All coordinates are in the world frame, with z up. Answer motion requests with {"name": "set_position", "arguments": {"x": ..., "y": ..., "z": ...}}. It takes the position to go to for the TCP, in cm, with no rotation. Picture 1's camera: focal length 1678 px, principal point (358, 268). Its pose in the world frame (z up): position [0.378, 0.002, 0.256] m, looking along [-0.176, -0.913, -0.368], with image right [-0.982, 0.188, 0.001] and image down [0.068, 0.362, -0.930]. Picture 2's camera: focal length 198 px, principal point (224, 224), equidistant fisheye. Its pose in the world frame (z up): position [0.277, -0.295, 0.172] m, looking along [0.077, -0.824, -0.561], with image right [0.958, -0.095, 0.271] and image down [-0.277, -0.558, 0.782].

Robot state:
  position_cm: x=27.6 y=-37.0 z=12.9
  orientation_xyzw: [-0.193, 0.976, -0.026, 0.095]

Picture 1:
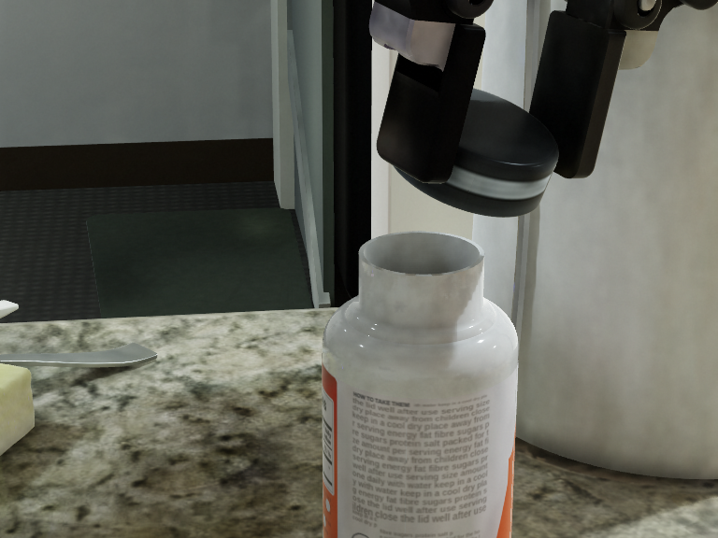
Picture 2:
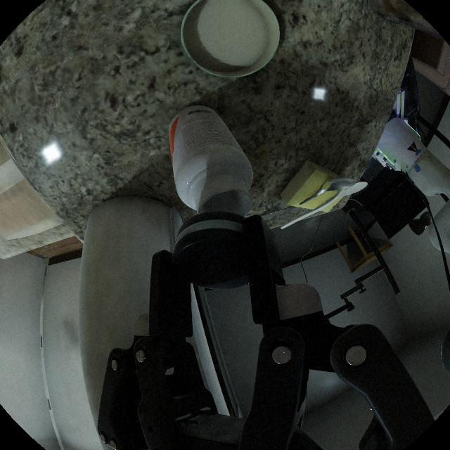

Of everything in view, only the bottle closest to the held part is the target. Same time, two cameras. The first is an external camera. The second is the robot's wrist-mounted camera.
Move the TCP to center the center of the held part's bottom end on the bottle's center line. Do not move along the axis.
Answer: {"name": "set_position", "arguments": {"x": 28.5, "y": -37.5, "z": 12.9}}

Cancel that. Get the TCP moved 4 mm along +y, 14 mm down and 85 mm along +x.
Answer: {"name": "set_position", "arguments": {"x": 36.1, "y": -36.6, "z": 11.5}}

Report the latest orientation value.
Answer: [-0.193, 0.976, -0.026, 0.095]
